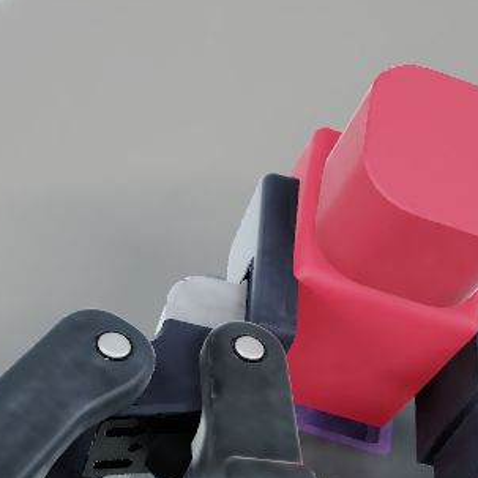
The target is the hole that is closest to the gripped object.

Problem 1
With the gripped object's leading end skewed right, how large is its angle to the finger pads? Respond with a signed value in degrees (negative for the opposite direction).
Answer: -1

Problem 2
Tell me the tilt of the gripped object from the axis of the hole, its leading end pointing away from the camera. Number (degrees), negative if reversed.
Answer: 24

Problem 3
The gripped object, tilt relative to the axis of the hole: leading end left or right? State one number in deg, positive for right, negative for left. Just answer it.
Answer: -11

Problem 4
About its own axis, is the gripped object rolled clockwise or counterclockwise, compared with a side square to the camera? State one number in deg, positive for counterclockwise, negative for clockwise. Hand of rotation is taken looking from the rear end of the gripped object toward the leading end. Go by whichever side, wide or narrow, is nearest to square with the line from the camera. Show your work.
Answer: Across its leading end, its midline runs from (237, 309) to (392, 357)
Square to the camera, that would run from (249, 283) to (382, 384)
So it's rolled about 25° counterclockwise
Answer: 25

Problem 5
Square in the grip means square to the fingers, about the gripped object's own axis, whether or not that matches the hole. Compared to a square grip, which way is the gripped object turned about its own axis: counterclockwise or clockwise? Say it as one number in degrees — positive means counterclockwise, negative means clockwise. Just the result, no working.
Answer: -1

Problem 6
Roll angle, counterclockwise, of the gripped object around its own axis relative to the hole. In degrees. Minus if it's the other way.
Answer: 8

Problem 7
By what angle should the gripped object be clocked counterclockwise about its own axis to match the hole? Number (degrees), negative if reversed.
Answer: -8

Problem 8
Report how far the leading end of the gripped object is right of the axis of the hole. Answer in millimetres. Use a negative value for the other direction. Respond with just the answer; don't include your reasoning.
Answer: 0.4

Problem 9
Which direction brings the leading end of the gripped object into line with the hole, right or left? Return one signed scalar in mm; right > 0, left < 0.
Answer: -0.4

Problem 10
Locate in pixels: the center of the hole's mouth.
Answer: (301, 369)

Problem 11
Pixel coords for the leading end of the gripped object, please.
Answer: (315, 333)

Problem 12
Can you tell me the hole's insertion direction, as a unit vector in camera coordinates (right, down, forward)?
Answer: [-0.22, 0.79, 0.57]

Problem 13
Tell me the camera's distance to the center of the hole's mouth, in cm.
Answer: 20.7 cm

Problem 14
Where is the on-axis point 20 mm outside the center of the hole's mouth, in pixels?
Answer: (330, 283)

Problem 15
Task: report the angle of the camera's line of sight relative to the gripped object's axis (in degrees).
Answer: 36°

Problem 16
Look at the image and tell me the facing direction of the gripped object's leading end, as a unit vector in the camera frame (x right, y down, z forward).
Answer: [-0.29, 0.44, 0.85]

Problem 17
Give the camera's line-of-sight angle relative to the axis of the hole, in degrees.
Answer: 56°

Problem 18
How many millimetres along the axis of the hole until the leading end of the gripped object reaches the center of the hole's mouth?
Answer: 8.3 mm

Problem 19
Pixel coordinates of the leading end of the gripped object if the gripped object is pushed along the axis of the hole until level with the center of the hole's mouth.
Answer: (304, 368)

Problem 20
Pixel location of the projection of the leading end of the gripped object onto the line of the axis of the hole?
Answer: (313, 334)
